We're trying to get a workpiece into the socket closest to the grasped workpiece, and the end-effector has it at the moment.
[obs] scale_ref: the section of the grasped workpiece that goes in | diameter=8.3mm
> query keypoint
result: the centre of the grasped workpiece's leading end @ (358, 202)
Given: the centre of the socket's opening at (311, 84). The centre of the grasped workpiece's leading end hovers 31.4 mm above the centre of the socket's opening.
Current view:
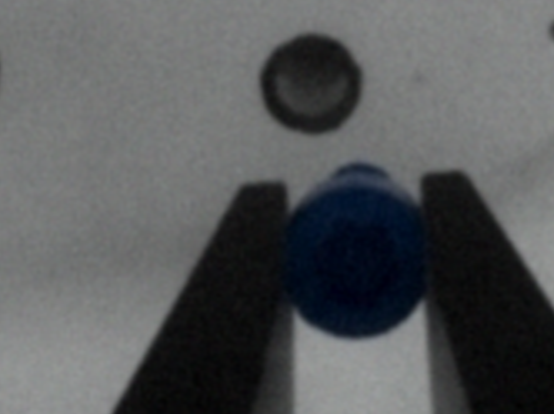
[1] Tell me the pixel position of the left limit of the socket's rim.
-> (275, 85)

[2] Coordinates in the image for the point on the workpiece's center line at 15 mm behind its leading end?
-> (358, 230)

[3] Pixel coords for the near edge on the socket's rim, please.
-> (310, 50)

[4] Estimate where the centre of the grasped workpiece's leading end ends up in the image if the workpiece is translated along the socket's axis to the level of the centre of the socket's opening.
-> (353, 96)

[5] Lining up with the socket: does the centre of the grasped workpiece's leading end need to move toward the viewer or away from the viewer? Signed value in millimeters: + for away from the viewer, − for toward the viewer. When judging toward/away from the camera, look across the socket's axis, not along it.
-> -2

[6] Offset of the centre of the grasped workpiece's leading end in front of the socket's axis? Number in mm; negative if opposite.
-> -2

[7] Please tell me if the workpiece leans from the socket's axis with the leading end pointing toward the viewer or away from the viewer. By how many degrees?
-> 14° away
